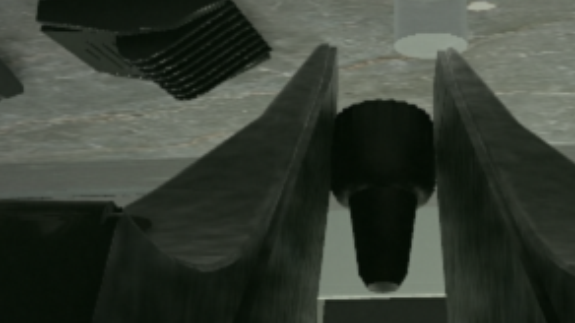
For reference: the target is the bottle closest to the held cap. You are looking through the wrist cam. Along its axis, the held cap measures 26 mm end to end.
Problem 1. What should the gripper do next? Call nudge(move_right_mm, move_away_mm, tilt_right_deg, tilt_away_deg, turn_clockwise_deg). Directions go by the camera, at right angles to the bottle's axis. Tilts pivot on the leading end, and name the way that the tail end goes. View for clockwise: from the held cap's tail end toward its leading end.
nudge(7.5, 1.4, 0, 13, 0)
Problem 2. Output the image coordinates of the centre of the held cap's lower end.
(383, 123)
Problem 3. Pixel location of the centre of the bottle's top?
(430, 46)
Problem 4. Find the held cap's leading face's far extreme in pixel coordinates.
(384, 147)
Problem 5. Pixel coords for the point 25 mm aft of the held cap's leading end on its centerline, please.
(383, 284)
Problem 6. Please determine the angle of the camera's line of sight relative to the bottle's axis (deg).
70°
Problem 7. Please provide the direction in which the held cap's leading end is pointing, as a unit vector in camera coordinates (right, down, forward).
[-0.03, -0.83, 0.56]
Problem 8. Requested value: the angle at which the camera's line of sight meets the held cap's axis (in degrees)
61°
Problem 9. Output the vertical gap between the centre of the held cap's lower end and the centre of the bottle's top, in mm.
13 mm
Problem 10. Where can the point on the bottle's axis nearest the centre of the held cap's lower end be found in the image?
(432, 125)
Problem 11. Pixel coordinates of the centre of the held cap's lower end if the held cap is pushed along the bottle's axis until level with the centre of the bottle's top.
(383, 43)
